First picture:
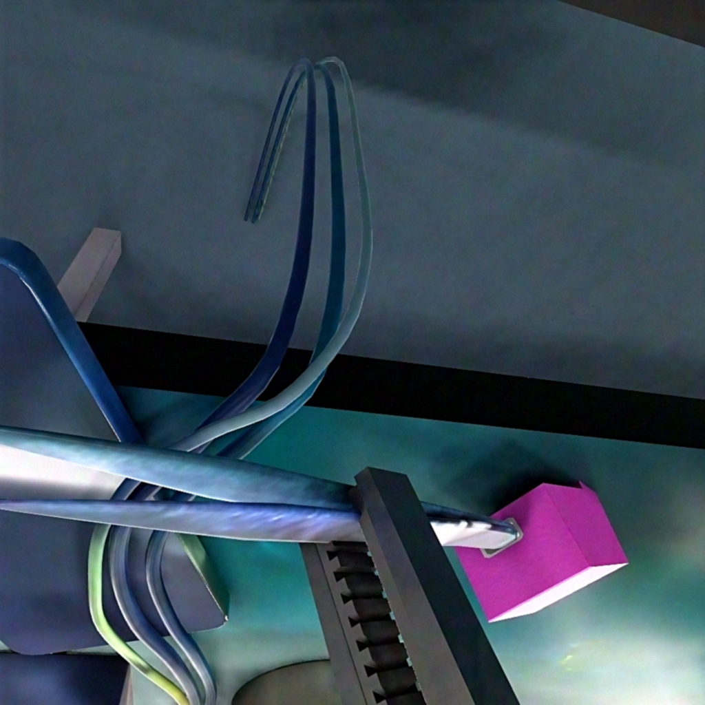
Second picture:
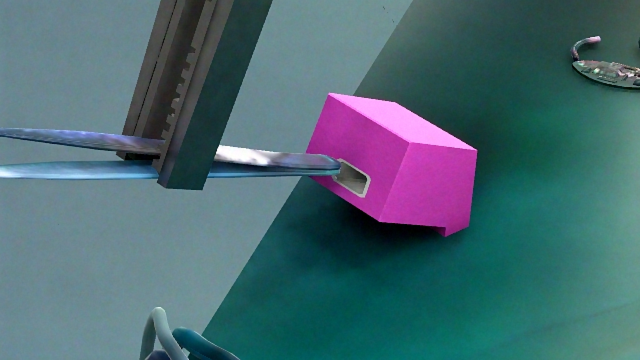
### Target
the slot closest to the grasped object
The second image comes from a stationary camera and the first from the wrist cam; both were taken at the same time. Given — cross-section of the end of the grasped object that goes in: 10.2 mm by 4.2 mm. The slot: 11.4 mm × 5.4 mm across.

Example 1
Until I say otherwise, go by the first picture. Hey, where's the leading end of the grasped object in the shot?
(507, 537)

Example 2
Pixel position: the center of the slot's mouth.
(499, 537)

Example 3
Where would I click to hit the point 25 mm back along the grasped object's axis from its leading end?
(456, 530)

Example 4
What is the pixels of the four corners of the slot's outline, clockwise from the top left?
(478, 538), (510, 518), (520, 537), (487, 556)

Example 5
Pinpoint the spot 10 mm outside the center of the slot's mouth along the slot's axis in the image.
(481, 537)

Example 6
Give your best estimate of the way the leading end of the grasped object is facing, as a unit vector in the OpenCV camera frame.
[0.66, 0.28, 0.70]

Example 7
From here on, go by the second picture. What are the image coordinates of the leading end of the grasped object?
(334, 164)

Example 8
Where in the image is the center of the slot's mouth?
(351, 177)

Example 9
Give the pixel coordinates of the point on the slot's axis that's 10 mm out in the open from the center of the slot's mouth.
(326, 175)

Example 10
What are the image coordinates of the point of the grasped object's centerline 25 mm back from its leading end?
(268, 162)

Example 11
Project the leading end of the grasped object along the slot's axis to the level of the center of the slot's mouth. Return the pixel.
(343, 165)

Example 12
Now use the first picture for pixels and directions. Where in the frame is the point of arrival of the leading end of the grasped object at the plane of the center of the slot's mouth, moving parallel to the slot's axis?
(513, 537)

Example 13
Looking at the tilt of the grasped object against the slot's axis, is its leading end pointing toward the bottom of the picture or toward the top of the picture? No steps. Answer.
Down

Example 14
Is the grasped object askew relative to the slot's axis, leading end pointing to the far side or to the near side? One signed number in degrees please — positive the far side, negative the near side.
-0.6

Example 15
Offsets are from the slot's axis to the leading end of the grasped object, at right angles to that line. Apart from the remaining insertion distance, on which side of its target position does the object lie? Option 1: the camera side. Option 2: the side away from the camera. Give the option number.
1

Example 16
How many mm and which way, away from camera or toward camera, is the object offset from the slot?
4 mm toward the camera.
